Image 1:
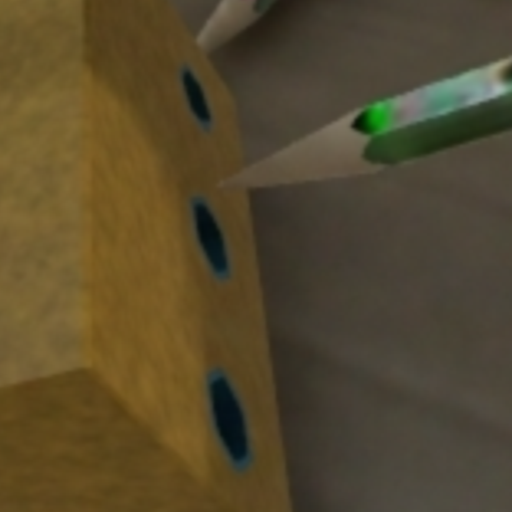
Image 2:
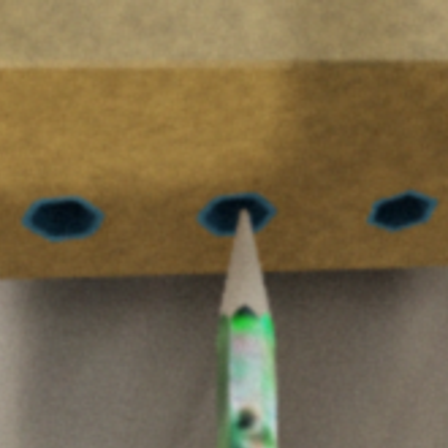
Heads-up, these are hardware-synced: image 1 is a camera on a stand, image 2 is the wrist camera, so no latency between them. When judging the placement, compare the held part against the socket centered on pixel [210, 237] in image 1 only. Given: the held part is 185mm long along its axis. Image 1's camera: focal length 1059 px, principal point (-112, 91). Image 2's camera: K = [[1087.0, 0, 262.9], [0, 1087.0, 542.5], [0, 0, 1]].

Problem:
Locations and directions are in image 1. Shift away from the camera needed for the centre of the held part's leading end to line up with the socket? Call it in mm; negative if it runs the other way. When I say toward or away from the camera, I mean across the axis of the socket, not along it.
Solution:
7.5
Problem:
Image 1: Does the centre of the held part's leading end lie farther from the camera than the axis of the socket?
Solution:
No
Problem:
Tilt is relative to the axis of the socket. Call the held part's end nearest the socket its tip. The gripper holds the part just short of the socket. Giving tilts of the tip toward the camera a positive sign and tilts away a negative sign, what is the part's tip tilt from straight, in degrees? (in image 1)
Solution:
-10°
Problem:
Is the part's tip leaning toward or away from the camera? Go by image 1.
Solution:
It's leaning away from the camera.
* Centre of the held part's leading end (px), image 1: (220, 187)
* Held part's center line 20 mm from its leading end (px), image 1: (384, 135)
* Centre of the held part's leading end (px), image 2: (243, 211)
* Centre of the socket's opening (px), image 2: (236, 215)
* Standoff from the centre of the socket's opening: 5.3 mm
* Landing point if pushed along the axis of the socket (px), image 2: (239, 178)
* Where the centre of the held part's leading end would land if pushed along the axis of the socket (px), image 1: (179, 200)
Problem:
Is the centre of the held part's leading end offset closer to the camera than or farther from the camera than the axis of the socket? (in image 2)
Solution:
Closer
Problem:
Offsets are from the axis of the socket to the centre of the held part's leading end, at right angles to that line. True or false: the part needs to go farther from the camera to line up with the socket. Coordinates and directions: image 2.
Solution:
True
